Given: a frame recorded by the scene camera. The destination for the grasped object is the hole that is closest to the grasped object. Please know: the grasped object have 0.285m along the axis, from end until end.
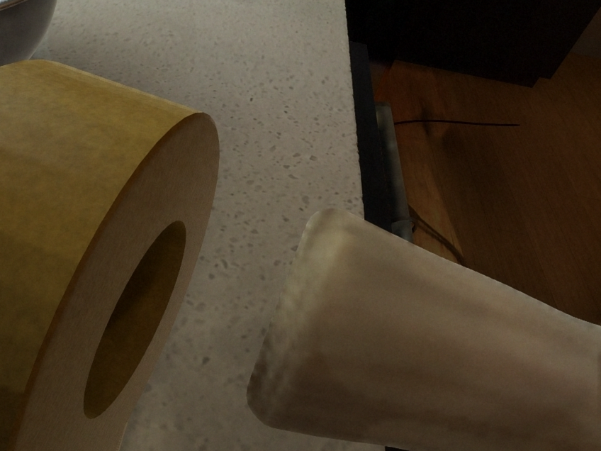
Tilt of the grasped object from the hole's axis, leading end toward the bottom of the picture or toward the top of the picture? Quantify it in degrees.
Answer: 0°

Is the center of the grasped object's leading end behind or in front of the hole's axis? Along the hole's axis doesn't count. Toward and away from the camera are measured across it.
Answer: In front

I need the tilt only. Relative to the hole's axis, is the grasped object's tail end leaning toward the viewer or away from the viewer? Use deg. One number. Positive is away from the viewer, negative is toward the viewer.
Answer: 0

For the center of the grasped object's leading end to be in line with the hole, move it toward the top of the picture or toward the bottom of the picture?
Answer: Down

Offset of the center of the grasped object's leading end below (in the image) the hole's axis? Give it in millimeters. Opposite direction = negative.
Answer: -13

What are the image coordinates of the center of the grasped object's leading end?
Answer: [276, 301]

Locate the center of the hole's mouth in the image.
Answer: [142, 314]

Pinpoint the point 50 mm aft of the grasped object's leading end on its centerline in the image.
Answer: [531, 401]

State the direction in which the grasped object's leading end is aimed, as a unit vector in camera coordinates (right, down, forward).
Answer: [-0.93, -0.34, 0.13]

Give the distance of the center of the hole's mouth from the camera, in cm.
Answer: 12.1 cm

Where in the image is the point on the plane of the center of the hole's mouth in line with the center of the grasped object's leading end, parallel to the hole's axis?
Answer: [148, 252]

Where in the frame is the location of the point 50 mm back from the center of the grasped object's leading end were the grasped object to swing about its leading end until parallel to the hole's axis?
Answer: [531, 400]

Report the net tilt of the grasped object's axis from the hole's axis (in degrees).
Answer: 0°
